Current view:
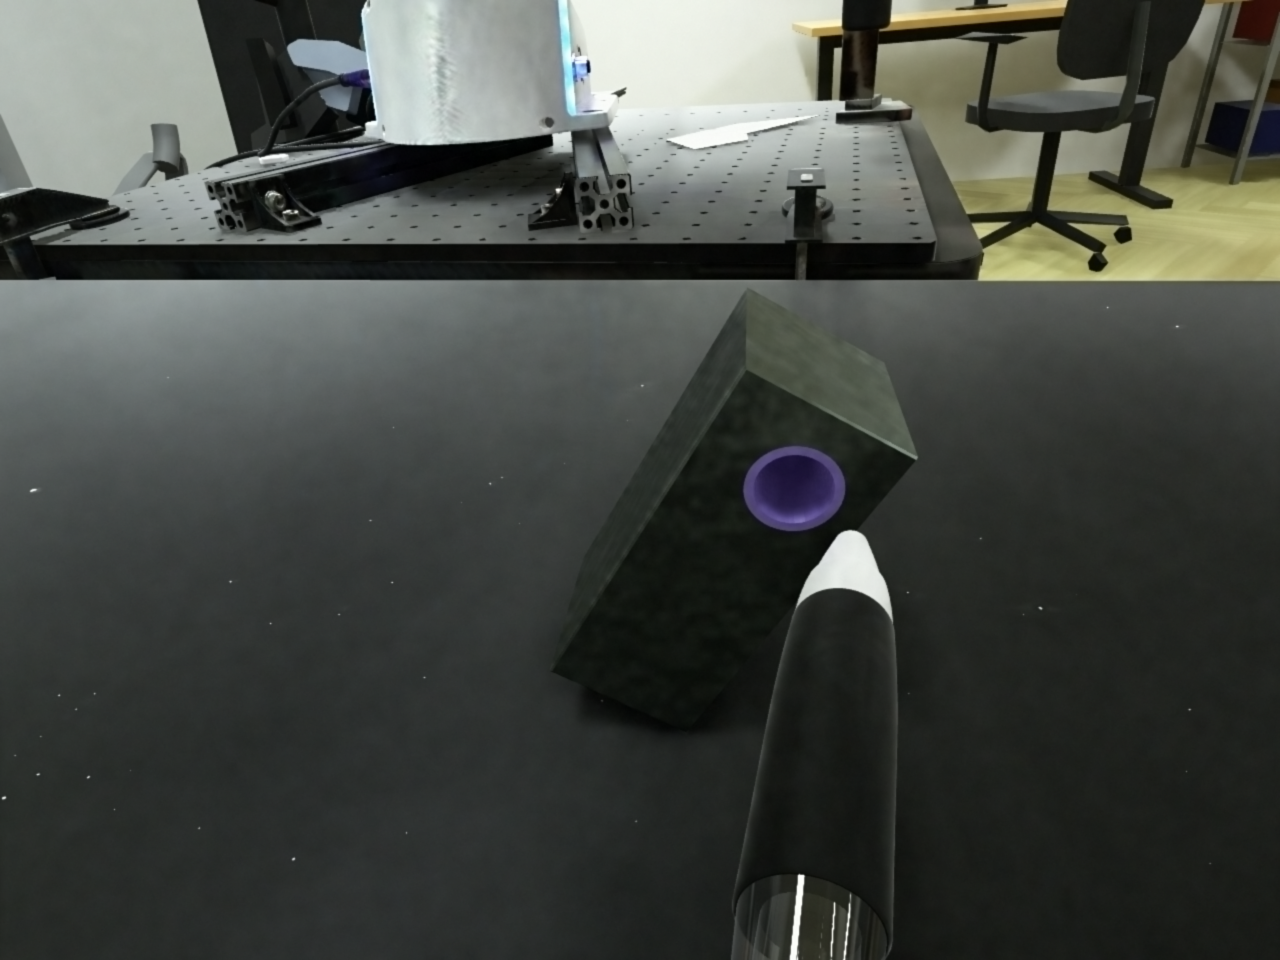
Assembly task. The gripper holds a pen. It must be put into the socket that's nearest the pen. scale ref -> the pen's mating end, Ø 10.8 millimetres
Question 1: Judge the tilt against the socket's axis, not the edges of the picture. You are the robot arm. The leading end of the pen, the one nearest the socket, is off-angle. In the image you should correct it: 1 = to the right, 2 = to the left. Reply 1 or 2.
2
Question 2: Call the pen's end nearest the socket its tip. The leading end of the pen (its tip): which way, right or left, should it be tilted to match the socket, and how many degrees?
Left, 8°
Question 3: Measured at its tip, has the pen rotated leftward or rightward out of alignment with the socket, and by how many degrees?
Rightward, 8°
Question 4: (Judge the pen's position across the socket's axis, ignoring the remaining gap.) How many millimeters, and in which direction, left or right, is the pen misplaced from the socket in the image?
7 mm, right
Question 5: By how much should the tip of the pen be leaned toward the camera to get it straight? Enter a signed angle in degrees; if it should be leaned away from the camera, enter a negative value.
8°
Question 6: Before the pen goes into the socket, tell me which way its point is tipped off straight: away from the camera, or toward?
Away
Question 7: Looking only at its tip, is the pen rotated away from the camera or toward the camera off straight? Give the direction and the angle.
Away from the camera, 8°
